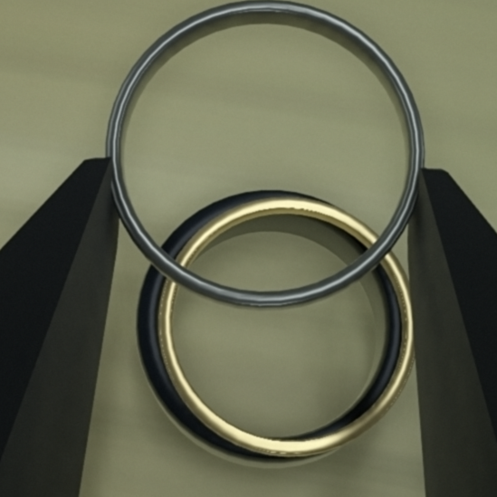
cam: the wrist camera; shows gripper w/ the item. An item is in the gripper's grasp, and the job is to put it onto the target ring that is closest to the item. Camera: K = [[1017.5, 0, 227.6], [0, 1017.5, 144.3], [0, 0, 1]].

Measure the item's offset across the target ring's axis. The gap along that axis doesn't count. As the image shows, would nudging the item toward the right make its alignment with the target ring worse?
No
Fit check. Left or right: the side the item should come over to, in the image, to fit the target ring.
Right
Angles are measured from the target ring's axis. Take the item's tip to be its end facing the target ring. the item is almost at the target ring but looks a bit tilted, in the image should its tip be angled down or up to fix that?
its tip should be angled down.
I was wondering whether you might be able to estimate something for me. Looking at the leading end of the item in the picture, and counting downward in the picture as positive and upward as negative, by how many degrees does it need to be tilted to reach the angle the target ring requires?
+6°
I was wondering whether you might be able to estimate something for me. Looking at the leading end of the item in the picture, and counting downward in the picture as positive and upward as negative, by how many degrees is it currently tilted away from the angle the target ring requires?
-6°
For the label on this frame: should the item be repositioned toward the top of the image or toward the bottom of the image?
Bottom
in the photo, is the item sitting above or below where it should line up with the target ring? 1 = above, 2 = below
1
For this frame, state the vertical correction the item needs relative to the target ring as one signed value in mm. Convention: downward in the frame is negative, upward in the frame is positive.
-7.3 mm
